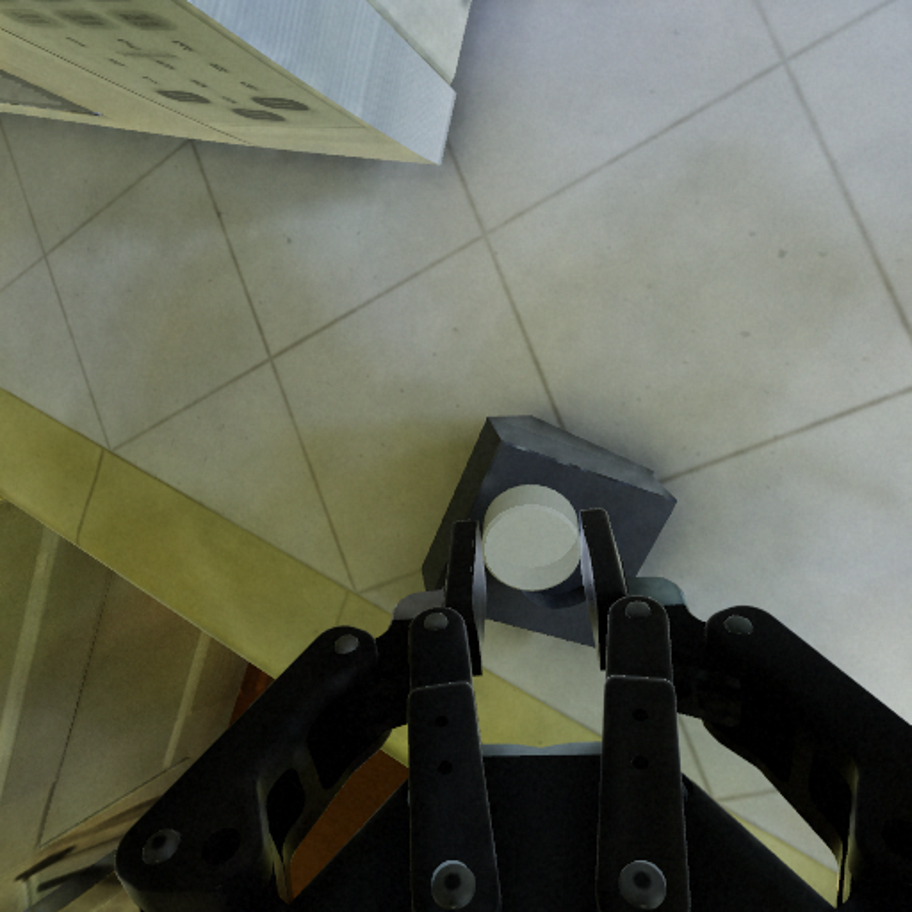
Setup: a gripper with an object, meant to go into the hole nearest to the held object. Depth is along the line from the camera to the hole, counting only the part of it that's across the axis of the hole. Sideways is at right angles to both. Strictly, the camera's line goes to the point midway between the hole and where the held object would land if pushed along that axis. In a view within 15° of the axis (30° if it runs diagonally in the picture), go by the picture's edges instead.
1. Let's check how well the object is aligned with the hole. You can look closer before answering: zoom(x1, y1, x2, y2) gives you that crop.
zoom(400, 300, 770, 670)
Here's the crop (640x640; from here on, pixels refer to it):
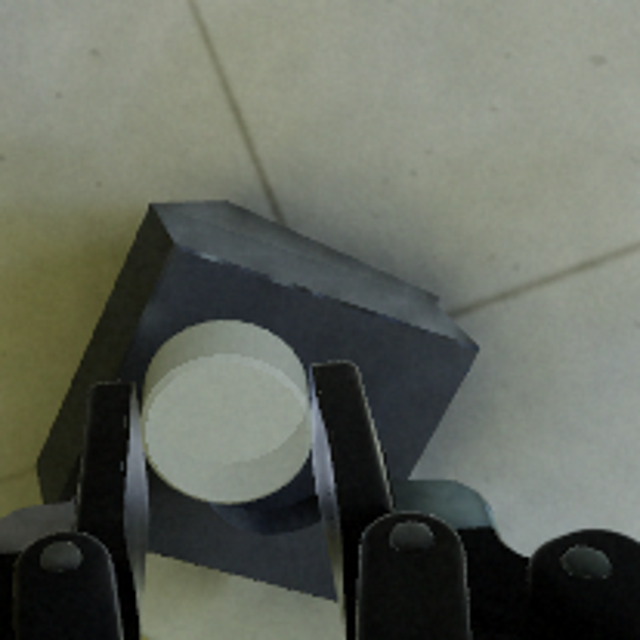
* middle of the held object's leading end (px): (225, 393)
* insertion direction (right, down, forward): [-0.14, -0.37, 0.92]
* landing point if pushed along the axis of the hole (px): (216, 377)
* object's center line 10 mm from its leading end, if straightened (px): (240, 423)
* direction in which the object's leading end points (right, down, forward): [0.09, -0.39, 0.92]
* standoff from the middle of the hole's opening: 6 mm
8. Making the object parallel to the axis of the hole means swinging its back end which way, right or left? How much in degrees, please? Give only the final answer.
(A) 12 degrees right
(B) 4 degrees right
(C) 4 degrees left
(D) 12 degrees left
A
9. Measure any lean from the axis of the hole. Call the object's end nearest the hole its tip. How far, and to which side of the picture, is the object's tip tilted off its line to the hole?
12° to the right
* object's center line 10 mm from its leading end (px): (225, 424)
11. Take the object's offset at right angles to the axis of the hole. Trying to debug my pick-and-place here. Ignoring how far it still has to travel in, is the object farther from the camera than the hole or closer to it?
Closer
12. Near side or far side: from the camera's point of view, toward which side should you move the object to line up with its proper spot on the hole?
Far side
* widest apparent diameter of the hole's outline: 170 px
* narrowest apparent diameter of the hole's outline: 140 px
